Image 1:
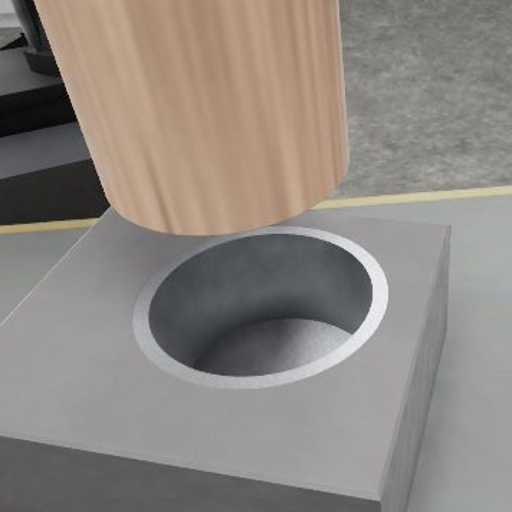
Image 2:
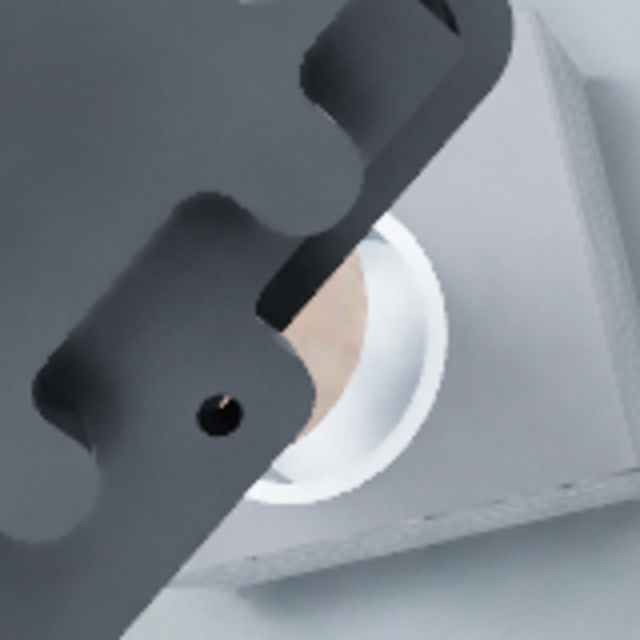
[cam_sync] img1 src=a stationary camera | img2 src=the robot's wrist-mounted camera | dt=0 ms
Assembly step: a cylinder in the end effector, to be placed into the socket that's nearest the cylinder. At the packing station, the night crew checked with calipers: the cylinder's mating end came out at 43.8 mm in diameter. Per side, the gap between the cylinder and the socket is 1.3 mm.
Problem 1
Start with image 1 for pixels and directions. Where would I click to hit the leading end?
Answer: x=229, y=166

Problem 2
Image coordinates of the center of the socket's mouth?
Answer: x=261, y=296

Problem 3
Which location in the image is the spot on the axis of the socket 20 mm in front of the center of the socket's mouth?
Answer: x=244, y=214

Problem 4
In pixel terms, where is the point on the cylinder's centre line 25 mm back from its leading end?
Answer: x=198, y=22

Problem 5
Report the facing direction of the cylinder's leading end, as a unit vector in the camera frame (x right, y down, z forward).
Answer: [0.04, 0.71, 0.70]

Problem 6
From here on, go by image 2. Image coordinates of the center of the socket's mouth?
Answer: x=292, y=343

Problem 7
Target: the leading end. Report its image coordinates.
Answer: x=229, y=319

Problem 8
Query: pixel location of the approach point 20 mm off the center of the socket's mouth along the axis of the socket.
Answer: x=241, y=322

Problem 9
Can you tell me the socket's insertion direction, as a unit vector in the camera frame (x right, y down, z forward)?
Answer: [0.40, 0.17, 0.90]

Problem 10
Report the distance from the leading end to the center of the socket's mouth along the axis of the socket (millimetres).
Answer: 29 mm

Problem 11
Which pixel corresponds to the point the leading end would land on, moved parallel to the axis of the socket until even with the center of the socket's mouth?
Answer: x=305, y=349

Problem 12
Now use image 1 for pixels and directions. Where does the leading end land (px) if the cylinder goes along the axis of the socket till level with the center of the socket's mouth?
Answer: x=255, y=290

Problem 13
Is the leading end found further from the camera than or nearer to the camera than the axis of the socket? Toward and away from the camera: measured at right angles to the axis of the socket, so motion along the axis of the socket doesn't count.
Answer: further

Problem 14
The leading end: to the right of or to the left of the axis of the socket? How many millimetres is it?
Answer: left, 1 mm

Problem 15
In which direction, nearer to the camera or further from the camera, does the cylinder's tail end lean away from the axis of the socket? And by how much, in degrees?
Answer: nearer, 1°
